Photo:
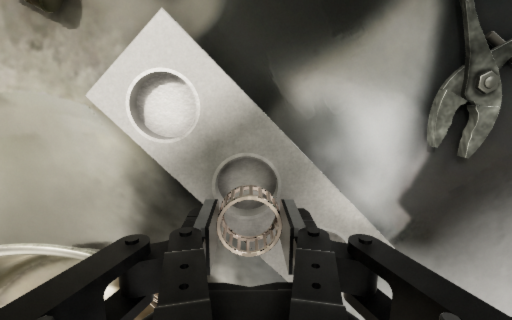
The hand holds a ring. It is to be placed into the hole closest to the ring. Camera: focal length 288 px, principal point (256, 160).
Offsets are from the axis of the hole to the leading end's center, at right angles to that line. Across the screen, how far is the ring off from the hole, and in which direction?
2.4 mm to the right

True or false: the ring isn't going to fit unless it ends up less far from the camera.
True

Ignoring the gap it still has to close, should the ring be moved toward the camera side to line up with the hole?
Yes

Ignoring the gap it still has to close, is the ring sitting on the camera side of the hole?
No
